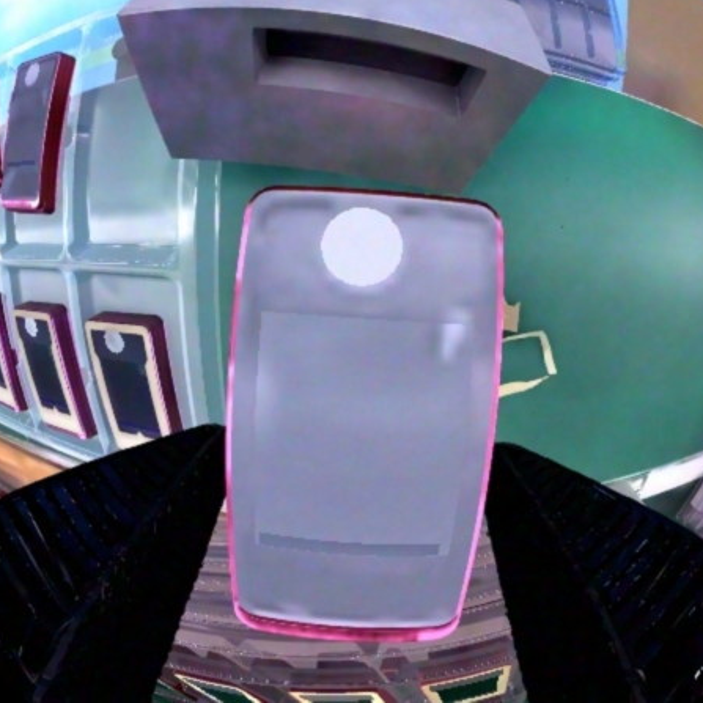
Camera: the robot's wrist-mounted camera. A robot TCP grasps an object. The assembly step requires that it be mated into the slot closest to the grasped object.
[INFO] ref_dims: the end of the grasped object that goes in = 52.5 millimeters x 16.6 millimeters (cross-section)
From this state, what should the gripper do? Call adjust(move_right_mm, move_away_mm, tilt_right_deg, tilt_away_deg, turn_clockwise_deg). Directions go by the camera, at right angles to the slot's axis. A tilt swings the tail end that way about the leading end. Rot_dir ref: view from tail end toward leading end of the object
adjust(-4.4, -14.0, -1, -10, 9)
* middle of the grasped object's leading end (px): (375, 202)
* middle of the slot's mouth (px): (366, 70)
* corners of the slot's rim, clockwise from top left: (251, 27), (488, 70), (460, 118), (254, 83)
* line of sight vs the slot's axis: 37 degrees
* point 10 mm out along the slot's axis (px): (363, 96)
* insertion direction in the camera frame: [0.07, -0.96, 0.28]
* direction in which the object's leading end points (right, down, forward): [0.07, -0.99, 0.11]
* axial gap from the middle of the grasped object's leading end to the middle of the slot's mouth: 29 mm
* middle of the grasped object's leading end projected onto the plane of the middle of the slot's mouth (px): (381, 112)
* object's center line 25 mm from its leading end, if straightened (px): (367, 314)
